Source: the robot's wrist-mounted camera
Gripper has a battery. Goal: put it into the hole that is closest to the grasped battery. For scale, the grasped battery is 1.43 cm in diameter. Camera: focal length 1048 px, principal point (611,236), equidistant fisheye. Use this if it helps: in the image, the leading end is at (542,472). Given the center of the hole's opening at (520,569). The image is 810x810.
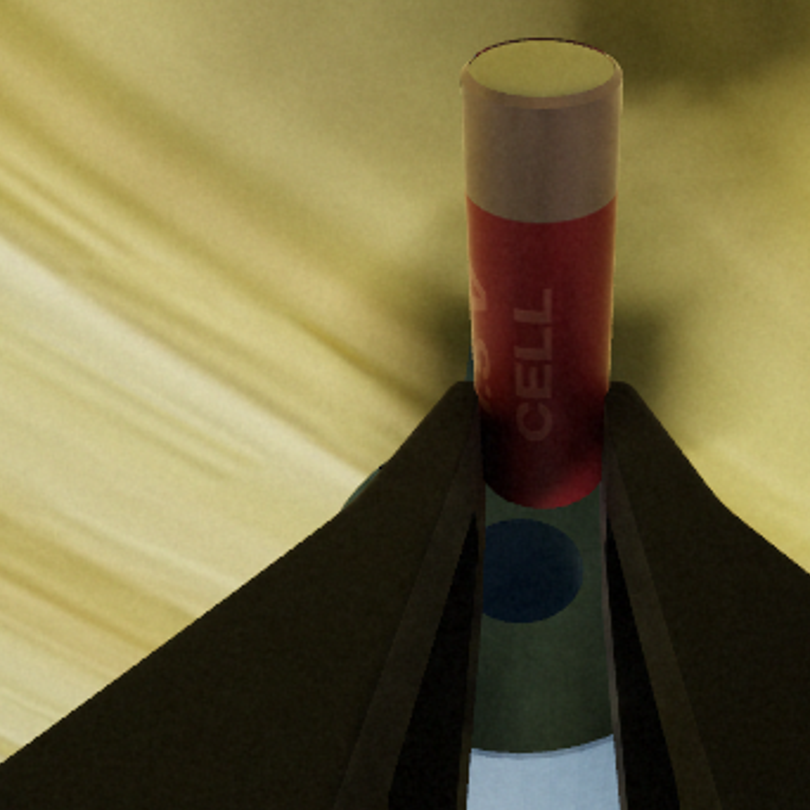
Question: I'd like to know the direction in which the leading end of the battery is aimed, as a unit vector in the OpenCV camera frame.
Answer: [-0.04, 0.84, 0.55]
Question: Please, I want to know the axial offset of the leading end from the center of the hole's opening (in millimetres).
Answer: 24
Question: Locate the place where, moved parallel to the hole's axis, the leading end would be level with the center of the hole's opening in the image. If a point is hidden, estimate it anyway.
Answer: (543,581)
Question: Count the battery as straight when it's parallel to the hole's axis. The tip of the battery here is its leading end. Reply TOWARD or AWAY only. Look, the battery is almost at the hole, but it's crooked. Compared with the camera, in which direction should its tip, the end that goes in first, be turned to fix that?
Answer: AWAY
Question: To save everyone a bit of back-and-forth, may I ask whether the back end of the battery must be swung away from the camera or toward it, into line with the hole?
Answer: Toward
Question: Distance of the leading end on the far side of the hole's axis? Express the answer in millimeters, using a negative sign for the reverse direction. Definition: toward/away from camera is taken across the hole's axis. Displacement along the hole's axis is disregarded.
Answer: -2
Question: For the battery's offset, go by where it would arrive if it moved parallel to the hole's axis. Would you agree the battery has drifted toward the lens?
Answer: Yes
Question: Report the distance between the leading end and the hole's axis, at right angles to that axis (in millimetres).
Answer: 4
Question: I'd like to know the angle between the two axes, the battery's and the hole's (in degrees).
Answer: 5.8
